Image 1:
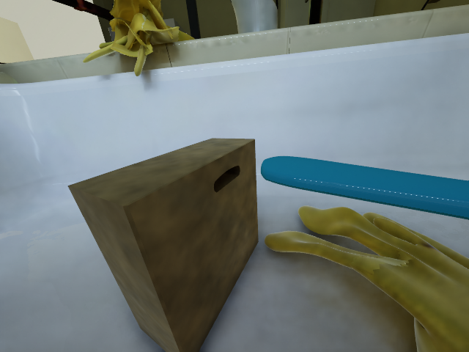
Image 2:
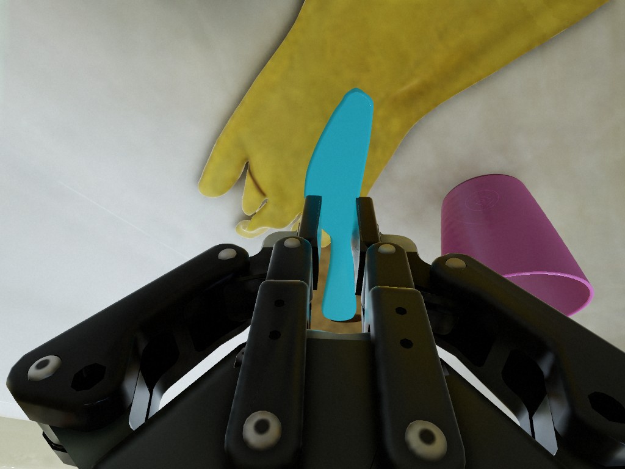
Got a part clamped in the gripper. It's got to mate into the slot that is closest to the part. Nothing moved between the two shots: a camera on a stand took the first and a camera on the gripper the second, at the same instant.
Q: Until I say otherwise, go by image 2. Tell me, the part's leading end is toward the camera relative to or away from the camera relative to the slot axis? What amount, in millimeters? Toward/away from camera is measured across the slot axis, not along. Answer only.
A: Toward, 5.4 mm

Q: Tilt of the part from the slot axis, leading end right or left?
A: Left

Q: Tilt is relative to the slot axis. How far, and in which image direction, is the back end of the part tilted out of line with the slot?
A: 7.9° to the right

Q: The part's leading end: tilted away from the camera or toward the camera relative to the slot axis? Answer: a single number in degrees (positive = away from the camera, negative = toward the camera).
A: 2.3

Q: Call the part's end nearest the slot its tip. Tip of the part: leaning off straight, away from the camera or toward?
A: Away

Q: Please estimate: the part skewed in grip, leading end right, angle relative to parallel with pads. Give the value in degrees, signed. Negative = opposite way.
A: 1.0
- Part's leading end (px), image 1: [264, 164]
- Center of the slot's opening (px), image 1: [228, 176]
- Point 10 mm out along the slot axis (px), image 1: [247, 179]
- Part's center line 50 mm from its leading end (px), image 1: [431, 189]
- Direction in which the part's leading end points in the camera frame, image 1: [-0.79, -0.17, 0.58]
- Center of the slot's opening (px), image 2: [345, 318]
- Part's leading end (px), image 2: [338, 318]
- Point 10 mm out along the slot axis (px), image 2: [344, 313]
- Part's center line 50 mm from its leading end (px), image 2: [339, 285]
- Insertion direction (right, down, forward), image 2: [0.18, 0.59, 0.79]
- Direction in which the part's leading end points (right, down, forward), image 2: [0.04, 0.59, 0.81]
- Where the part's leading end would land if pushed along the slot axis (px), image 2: [340, 327]
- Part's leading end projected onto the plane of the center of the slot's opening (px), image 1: [231, 161]
